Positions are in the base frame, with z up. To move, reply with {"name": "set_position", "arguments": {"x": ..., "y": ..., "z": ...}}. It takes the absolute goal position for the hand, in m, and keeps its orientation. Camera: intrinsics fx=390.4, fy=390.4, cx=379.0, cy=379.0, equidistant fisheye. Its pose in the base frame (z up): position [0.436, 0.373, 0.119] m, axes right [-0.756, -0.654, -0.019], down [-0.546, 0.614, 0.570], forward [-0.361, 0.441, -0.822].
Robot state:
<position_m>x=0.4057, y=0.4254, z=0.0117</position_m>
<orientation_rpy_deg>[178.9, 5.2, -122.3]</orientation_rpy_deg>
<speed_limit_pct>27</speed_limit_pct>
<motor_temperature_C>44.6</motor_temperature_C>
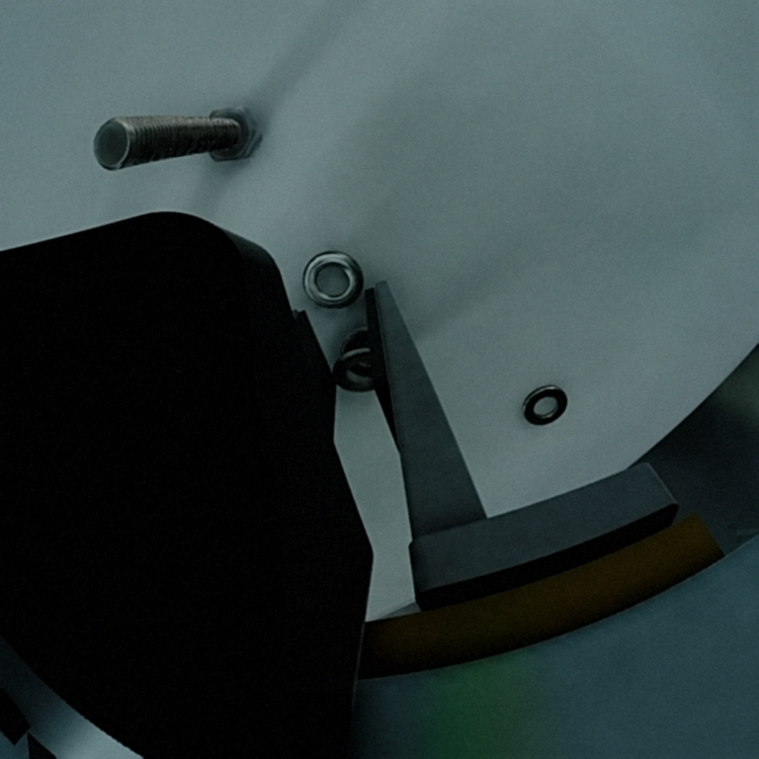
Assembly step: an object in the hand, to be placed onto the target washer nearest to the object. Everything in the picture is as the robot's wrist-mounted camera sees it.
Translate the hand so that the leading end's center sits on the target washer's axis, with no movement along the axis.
{"name": "set_position", "arguments": {"x": 0.4046, "y": 0.4241, "z": 0.0117}}
